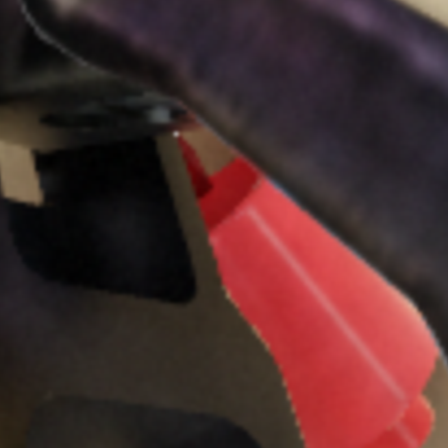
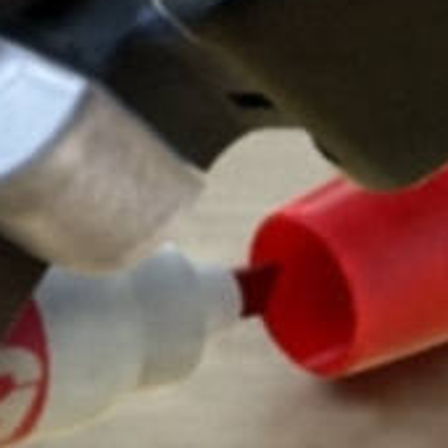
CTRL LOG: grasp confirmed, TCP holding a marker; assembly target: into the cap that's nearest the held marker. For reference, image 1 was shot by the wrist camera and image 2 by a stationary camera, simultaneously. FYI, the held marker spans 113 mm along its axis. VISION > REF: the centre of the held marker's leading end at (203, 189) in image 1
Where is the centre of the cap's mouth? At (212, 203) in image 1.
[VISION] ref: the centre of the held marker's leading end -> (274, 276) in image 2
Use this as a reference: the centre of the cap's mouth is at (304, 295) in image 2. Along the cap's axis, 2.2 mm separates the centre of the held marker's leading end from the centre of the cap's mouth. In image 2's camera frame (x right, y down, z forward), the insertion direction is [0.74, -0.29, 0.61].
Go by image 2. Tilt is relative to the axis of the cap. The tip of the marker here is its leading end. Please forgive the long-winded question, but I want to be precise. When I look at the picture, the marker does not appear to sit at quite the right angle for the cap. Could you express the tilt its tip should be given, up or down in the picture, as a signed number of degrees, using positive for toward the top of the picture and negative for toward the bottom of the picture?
+9°
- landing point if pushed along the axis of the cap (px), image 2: (293, 268)
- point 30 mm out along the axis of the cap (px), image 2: (33, 411)
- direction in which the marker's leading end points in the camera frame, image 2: [0.75, -0.12, 0.65]
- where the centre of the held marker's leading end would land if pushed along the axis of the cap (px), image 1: (218, 207)
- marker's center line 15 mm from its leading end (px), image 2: (139, 304)
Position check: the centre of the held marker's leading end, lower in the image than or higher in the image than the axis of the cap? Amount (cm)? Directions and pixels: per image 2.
0.25 cm higher
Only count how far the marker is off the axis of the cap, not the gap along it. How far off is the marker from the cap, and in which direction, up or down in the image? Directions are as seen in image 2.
2.5 mm up
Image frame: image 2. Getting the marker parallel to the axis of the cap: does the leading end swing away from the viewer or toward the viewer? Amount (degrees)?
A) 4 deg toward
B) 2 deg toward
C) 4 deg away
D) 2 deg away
A
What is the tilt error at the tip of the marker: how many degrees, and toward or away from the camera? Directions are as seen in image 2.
4° away from the camera
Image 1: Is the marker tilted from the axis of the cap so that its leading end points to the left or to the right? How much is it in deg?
4 deg right
